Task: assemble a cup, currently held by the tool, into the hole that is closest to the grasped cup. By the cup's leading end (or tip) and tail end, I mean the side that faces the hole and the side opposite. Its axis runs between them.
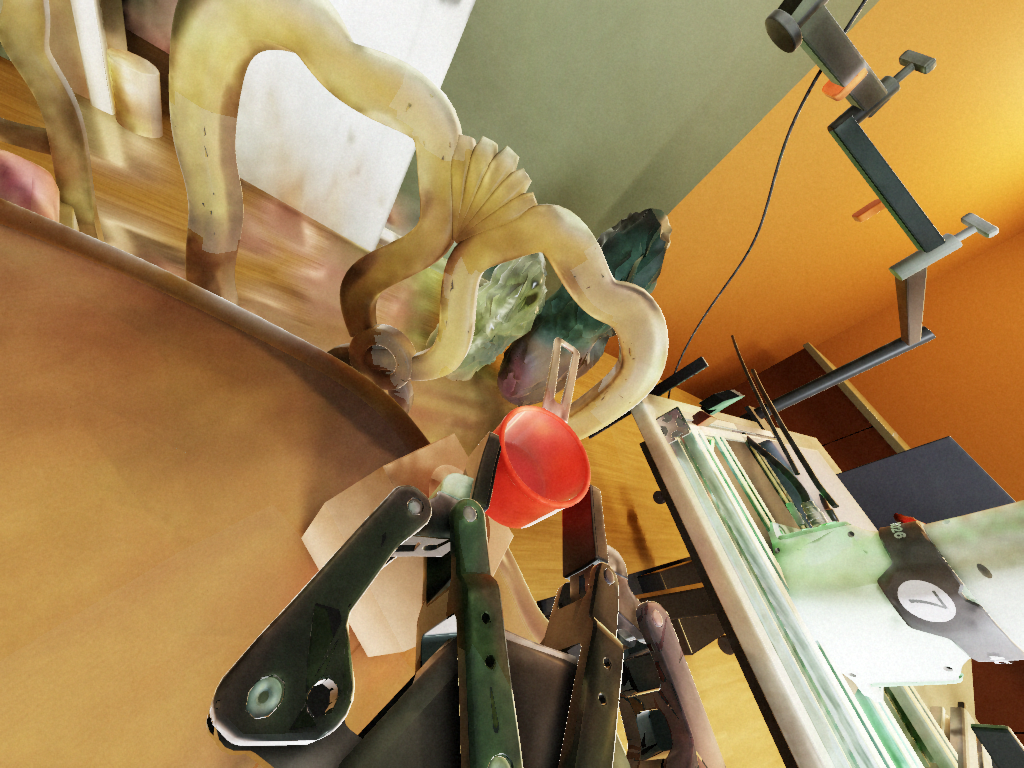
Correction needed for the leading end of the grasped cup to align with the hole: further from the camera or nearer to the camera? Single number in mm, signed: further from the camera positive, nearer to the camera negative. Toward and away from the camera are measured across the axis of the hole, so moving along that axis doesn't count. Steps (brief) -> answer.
Leading end at (509, 481), hole at (461, 508)
Gap along the axis ≈ 29.6 mm
Pushed straight in, it lands at (466, 504)
Its miss has a component of 5.9 px further from the camera
Scale that way ≈ 0.98 px/mm
Offset = 5.9 / 0.98 = 6.0 mm
Final answer: -6.0

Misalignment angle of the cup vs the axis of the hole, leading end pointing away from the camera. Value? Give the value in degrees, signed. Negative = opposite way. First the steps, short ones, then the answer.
If it were straight, the cup would be seen about 67° from end-on
It's seen about 39° from end-on
Its tail end leans 67 - 39 = 28° nearer to the camera, so its leading end points further from the camera
Final answer: 28

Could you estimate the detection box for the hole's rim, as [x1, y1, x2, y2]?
[428, 465, 490, 557]

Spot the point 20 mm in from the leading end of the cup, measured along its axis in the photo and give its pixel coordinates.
(530, 465)

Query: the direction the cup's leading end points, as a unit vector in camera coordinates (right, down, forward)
[-0.51, 0.58, 0.64]

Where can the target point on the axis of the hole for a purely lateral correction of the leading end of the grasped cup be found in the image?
(506, 483)

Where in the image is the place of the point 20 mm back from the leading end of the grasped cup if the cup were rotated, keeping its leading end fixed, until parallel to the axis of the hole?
(541, 464)

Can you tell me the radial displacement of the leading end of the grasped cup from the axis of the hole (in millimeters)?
6.0
